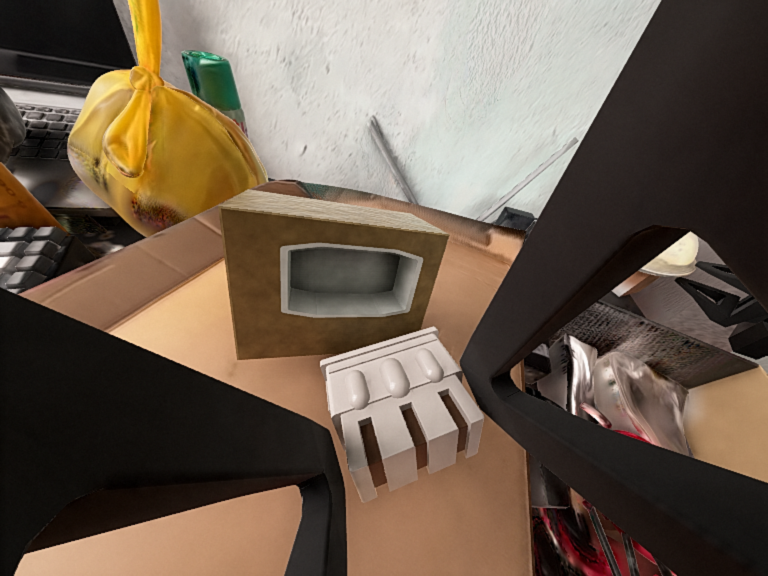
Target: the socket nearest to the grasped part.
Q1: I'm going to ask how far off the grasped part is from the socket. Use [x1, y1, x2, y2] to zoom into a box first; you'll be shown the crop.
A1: [180, 176, 580, 576]
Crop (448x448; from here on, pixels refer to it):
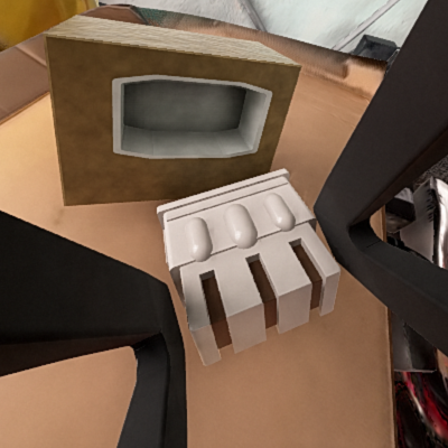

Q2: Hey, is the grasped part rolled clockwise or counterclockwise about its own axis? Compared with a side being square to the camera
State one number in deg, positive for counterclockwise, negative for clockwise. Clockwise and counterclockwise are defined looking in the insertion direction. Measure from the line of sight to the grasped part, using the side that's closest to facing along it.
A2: -9

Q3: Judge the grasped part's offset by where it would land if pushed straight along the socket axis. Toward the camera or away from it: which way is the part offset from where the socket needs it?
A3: Away

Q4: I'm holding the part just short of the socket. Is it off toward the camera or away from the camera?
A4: It's off away from the camera.

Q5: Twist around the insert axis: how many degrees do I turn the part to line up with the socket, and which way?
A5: 17°, clockwise

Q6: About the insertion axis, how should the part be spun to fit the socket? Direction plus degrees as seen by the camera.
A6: CW 17°

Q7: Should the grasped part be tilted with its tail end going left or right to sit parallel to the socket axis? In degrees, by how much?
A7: 1 degree left

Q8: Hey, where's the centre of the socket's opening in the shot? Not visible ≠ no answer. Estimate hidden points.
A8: [195, 121]

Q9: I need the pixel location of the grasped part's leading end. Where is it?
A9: [227, 208]

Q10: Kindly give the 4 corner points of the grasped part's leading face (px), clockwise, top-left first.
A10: [155, 206], [285, 167], [285, 210], [171, 248]

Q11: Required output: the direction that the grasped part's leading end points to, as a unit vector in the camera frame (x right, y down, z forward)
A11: [-0.29, -0.47, 0.83]

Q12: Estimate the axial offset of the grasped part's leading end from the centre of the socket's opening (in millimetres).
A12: 11.6

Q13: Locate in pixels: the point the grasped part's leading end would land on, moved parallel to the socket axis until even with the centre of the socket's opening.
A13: [219, 185]
